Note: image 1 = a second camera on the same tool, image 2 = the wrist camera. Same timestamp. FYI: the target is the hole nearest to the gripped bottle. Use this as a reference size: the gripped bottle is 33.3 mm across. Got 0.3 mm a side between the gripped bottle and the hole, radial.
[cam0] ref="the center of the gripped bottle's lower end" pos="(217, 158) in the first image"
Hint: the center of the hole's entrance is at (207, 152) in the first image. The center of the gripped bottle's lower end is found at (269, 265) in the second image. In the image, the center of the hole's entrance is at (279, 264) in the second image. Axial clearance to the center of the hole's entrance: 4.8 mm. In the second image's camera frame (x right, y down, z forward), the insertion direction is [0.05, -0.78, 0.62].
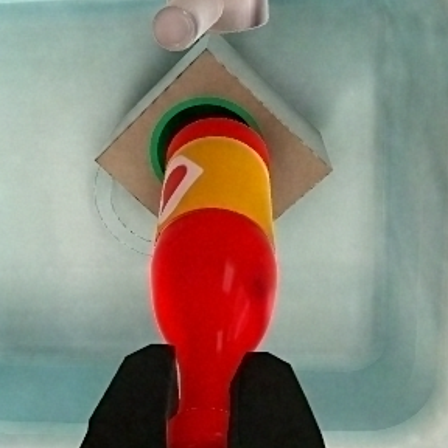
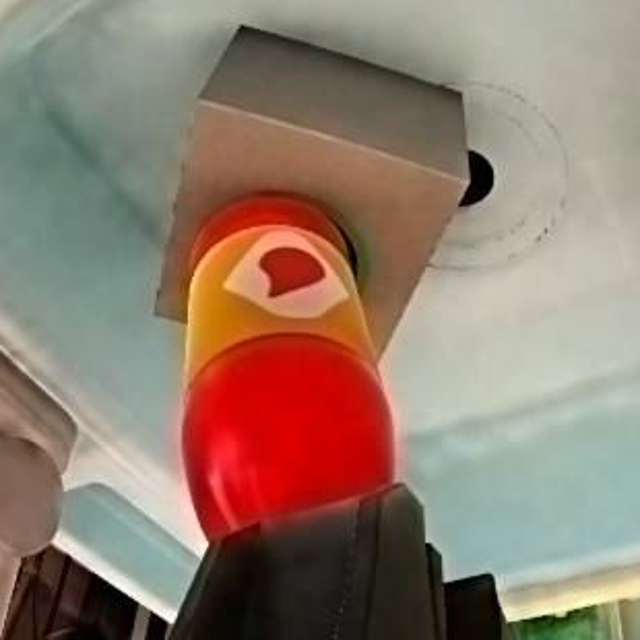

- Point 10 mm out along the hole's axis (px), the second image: (272, 293)
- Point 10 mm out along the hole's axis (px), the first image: (205, 162)
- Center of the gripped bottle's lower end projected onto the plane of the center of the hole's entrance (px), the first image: (217, 153)
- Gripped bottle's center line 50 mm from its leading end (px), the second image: (286, 421)
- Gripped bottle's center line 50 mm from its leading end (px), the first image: (213, 262)
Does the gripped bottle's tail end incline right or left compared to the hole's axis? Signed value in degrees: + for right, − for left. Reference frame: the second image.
+10
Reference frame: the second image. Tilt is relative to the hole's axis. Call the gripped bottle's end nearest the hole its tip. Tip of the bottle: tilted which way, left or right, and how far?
10° to the left
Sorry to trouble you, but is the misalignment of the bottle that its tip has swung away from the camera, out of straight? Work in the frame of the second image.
Yes
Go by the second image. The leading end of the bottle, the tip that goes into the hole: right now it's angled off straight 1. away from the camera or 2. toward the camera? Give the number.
1
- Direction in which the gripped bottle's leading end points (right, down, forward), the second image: [-0.16, -0.69, 0.70]
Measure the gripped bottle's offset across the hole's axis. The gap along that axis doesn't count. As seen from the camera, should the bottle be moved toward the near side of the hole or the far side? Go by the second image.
far
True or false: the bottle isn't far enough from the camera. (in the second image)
True
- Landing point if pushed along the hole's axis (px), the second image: (272, 252)
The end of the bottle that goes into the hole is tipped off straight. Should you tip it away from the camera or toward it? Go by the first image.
away
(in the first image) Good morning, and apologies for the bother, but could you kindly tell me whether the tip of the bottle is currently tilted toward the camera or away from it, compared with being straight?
Toward
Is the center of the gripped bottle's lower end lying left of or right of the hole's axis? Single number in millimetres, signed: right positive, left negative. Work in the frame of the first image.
+3.6
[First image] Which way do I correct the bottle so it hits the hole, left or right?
left
